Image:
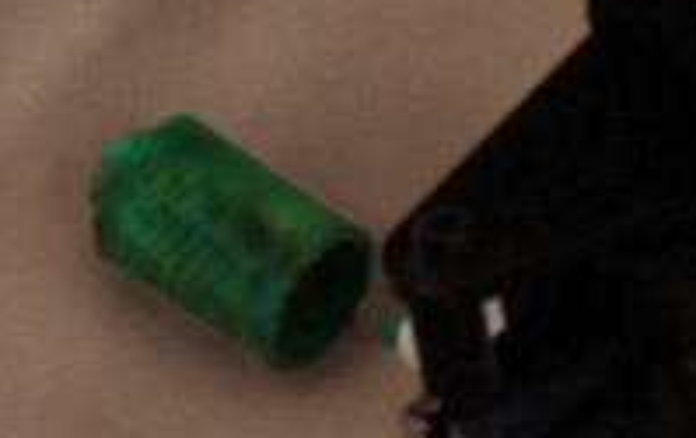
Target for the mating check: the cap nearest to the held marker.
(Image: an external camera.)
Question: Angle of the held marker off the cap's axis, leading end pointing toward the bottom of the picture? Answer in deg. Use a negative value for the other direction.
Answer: 10.9
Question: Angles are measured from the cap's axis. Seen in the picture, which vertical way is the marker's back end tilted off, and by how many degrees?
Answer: Up, 10.9°
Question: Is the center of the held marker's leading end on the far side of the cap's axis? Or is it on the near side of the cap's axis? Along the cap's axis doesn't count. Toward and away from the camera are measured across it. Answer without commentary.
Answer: far side
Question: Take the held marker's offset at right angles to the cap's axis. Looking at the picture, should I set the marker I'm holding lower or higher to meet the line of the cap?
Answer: lower
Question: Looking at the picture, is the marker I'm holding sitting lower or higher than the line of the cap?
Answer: higher
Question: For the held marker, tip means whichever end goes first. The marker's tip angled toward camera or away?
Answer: away
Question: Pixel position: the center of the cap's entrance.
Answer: (321, 301)
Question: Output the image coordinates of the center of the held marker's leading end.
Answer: (388, 327)
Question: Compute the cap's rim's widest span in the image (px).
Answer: 141
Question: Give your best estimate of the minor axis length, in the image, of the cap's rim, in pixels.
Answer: 63
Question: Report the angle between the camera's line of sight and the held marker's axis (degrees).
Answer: 49.0
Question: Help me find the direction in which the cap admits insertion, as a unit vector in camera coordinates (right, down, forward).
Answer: [-0.75, -0.48, 0.46]
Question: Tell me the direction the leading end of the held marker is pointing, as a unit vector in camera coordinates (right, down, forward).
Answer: [-0.70, -0.23, 0.67]
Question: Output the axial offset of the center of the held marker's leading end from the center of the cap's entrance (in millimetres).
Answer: 7
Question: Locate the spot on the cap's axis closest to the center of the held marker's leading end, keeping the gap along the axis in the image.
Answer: (375, 336)
